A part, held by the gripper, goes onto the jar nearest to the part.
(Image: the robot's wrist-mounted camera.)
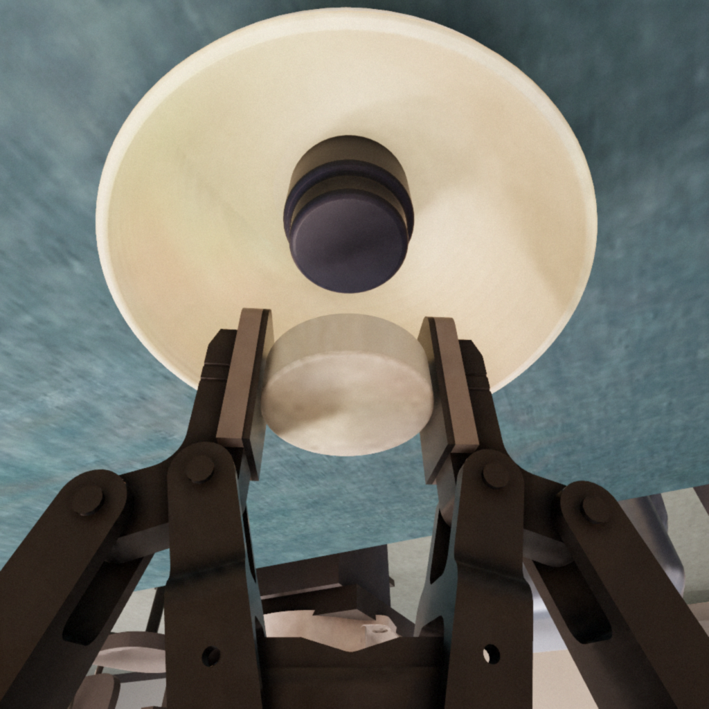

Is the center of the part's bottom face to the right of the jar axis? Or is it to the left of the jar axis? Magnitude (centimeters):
Left, 0.04 cm
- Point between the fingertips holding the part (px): x=346, y=350
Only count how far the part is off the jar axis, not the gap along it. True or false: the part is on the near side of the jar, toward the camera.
False
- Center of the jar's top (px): x=348, y=249
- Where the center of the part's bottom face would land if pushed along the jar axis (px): x=347, y=281
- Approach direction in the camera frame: [-0.01, -0.72, 0.69]
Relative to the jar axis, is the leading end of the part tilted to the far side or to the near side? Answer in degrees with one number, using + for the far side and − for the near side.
-1
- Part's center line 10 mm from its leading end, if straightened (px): x=346, y=403
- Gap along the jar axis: 3.66 cm
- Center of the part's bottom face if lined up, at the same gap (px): x=348, y=338
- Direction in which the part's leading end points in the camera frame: [-0.02, -0.73, 0.68]
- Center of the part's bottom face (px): x=347, y=371
